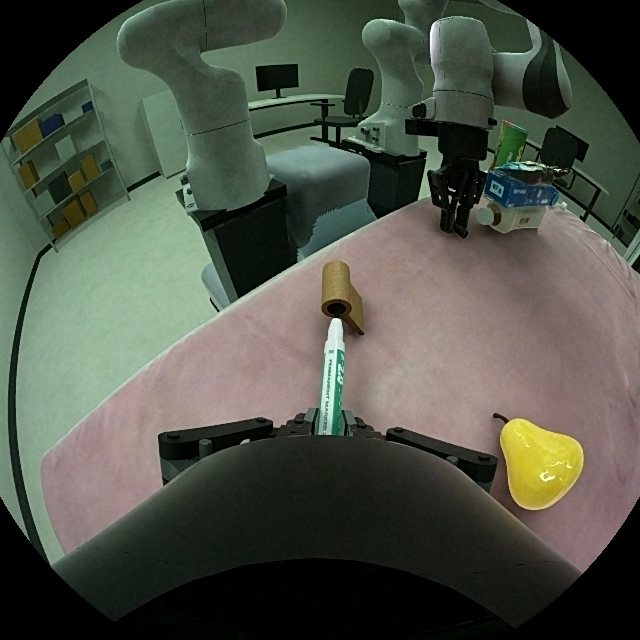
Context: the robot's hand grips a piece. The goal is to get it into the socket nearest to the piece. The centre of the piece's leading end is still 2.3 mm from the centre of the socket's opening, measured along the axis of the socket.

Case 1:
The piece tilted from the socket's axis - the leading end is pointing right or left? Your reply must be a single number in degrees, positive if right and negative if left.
3
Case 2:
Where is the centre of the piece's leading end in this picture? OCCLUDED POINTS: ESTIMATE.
(336, 312)
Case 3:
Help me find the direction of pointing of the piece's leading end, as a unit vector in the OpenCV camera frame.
[0.09, -0.81, 0.58]
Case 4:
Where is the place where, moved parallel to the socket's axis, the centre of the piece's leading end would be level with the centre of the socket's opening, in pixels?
(336, 310)
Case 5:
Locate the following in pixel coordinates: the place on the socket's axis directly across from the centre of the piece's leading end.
(336, 311)
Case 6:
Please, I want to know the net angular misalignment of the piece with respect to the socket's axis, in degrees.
3°
